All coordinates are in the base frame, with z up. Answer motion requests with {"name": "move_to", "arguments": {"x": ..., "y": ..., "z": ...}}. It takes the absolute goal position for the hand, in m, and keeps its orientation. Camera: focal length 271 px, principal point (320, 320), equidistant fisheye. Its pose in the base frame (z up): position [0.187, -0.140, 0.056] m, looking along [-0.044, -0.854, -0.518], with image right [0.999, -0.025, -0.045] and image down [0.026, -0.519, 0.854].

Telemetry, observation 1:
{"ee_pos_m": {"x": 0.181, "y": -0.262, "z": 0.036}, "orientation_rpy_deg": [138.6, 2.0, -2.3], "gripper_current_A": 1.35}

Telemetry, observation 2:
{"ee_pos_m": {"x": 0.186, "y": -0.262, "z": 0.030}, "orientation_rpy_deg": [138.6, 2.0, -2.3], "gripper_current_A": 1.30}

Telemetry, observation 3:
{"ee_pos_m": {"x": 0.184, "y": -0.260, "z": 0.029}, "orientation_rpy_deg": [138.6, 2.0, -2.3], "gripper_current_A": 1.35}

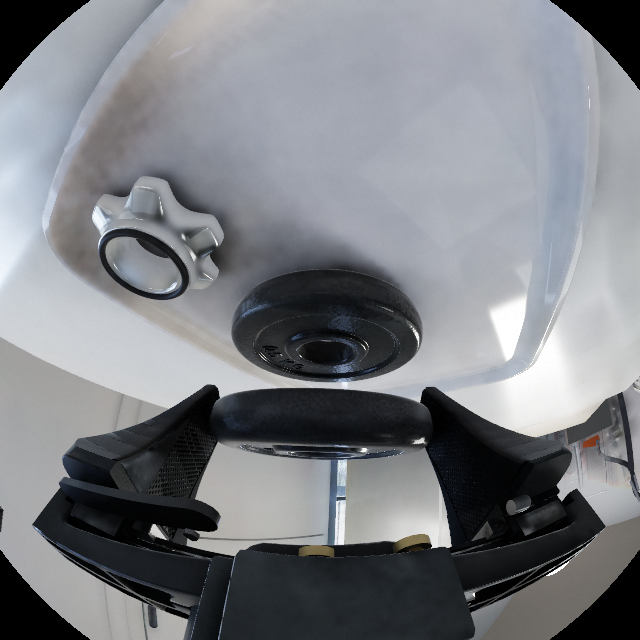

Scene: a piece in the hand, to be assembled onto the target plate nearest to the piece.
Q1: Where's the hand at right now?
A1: {"x": 0.184, "y": -0.260, "z": 0.029}

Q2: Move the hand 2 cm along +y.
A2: {"name": "move_to", "arguments": {"x": 0.184, "y": -0.240, "z": 0.029}}

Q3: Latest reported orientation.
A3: [138.6, 2.0, -2.3]
